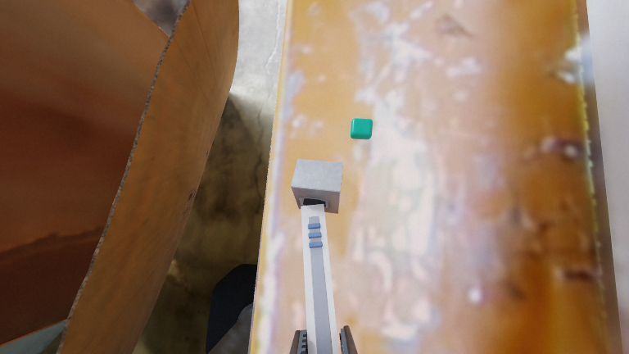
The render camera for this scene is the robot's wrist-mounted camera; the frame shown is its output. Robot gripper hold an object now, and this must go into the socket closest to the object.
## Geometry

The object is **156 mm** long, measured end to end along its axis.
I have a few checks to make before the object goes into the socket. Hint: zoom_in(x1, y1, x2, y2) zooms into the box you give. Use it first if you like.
zoom_in(250, 170, 370, 290)
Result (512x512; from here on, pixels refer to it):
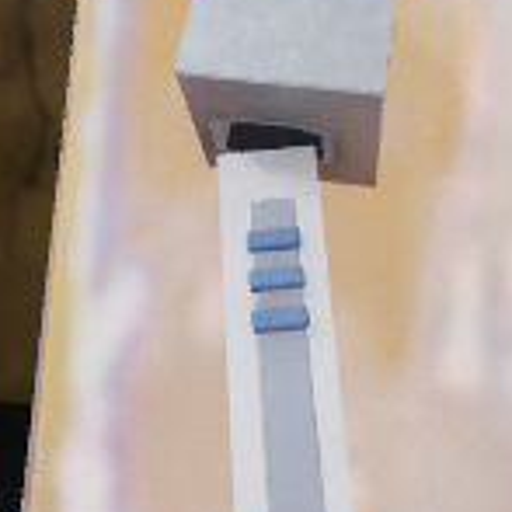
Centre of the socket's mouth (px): (271, 142)
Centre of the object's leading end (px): (267, 160)
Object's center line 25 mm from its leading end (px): (278, 287)
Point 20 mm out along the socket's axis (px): (255, 236)
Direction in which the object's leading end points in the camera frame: [-0.08, -0.84, 0.54]
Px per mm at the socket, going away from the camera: 2.0
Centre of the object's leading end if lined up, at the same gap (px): (267, 164)
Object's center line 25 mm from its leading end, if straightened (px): (245, 286)
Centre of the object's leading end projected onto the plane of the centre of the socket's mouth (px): (271, 138)
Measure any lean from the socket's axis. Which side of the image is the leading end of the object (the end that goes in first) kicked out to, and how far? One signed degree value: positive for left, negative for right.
13.6°
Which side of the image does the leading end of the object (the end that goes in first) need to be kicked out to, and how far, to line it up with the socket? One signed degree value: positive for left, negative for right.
-13.6°
